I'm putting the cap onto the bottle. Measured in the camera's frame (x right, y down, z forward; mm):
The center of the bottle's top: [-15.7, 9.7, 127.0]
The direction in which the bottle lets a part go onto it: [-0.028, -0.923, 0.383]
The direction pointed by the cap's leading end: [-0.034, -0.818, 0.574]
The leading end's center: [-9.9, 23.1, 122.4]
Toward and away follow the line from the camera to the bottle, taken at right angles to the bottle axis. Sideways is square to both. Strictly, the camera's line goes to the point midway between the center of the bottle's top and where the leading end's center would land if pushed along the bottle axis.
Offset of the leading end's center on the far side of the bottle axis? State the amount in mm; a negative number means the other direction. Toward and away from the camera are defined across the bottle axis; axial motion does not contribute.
0.3
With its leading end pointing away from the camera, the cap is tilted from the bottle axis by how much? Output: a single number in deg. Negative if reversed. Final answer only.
13
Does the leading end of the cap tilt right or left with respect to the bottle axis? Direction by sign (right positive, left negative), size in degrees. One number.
1
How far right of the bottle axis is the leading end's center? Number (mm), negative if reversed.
5.5
